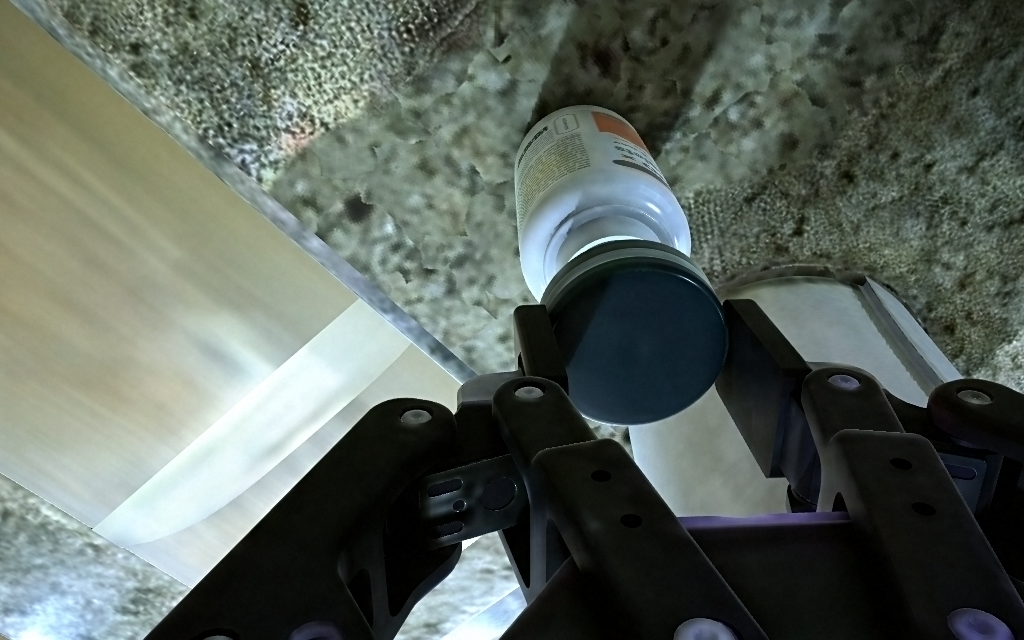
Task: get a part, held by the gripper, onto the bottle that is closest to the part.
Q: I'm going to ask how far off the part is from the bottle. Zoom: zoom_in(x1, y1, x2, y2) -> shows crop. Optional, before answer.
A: zoom_in(400, 140, 780, 520)
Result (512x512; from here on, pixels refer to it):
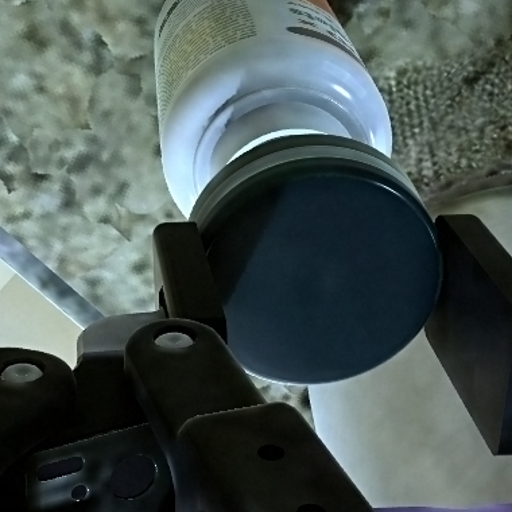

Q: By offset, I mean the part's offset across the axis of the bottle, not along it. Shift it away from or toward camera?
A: Away

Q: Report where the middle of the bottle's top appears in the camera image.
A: [291, 202]

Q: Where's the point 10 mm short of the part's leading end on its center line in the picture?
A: [313, 274]

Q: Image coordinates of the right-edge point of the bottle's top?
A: [369, 178]

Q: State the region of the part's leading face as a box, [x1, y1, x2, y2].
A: [184, 132, 425, 343]

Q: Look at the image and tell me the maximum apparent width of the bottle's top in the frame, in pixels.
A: 161

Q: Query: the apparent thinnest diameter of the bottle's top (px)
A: 139

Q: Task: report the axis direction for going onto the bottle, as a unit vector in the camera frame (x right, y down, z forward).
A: [-0.02, -0.48, 0.87]

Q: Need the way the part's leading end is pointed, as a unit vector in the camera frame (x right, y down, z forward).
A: [-0.02, -0.48, 0.88]

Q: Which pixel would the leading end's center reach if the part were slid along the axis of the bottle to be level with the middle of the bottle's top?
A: [278, 158]

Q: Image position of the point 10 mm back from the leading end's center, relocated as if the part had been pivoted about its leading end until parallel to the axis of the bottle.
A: [313, 274]

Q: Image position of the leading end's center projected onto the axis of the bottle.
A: [319, 292]

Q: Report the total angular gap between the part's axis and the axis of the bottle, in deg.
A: 0
